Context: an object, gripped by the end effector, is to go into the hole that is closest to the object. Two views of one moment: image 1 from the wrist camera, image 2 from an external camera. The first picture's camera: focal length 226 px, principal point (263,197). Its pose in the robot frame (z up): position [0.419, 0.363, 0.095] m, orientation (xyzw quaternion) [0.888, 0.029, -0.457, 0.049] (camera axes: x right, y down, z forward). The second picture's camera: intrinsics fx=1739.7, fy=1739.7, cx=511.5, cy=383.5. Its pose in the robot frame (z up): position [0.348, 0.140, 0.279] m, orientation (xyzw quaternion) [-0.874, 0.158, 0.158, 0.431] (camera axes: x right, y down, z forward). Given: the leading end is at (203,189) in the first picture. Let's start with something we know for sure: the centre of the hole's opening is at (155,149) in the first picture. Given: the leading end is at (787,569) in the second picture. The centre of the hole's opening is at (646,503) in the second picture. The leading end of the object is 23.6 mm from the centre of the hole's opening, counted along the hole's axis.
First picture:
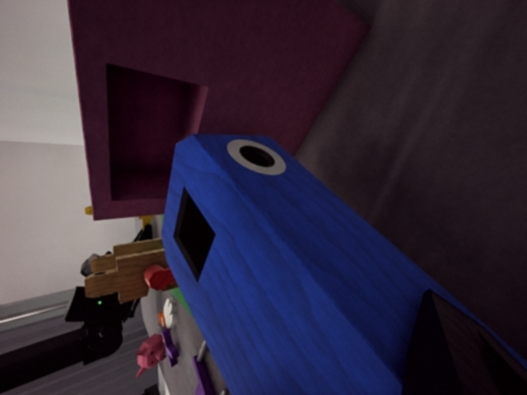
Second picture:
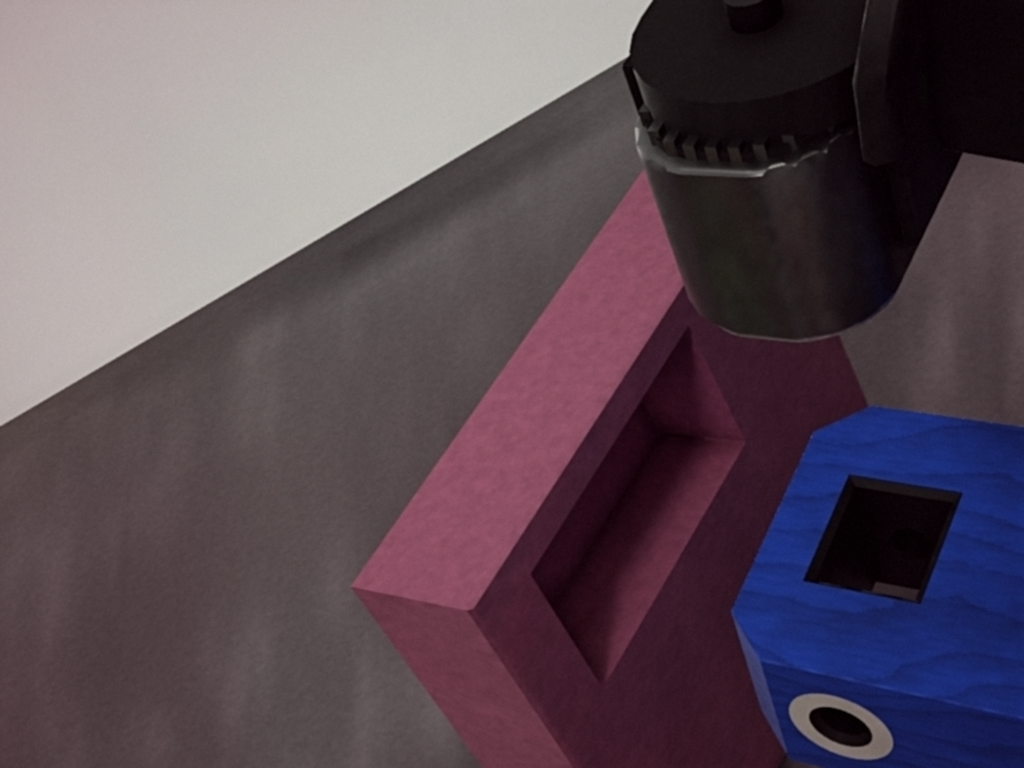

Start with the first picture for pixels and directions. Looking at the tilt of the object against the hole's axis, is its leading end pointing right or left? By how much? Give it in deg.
10 degrees left

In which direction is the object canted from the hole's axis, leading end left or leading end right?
left

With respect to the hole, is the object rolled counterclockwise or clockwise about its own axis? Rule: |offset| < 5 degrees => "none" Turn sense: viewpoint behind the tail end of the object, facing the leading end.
none

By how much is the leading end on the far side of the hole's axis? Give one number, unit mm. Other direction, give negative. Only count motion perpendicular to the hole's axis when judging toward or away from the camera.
5.0

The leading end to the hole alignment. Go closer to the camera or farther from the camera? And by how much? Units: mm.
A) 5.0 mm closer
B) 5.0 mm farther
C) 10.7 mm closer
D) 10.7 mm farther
A

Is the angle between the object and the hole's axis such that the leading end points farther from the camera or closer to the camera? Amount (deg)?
1 degree farther
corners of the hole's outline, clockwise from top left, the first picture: (105,62), (208,87), (181,197), (111,201)
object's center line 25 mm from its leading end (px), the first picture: (238,237)
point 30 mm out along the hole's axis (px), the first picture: (170,205)
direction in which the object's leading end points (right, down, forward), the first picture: [-0.59, -0.65, 0.48]
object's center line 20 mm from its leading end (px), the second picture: (900,591)
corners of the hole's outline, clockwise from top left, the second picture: (688,325), (745,442), (602,688), (530,574)
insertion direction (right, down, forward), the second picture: [-0.77, -0.07, 0.64]
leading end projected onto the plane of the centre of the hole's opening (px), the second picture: (673,551)
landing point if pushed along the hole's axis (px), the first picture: (188,151)

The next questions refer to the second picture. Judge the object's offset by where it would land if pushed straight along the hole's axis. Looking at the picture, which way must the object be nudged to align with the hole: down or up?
Up
